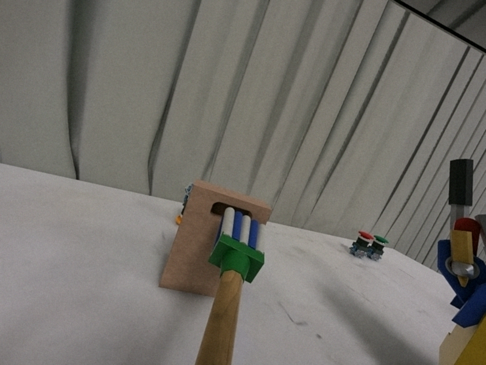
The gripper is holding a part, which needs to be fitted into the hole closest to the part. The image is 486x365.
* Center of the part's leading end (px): [244, 222]
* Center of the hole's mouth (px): [231, 215]
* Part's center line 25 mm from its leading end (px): [240, 237]
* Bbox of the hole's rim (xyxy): [209, 202, 252, 227]
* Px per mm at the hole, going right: 1.0
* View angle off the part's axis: 29°
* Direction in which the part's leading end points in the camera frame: [0.11, -0.27, 0.96]
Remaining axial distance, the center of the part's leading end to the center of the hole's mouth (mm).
Can't tell exactly at this size: probably 14 to 33 mm. A closer look would help.
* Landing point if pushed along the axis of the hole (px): [241, 214]
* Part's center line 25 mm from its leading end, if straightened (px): [249, 235]
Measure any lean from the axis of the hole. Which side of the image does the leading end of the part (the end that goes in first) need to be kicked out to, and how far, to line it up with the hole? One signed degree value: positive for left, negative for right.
16°
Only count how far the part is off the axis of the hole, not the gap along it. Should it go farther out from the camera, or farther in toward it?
Farther in toward the camera, 3.2 mm.
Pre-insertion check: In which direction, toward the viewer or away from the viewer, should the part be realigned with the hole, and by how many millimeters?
Toward the viewer, 3.2 mm
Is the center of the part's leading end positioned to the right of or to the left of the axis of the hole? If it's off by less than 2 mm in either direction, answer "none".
Right
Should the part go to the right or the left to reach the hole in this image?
The left
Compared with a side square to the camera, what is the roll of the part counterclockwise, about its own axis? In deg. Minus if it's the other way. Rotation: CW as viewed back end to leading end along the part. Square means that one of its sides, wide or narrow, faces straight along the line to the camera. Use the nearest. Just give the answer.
-16
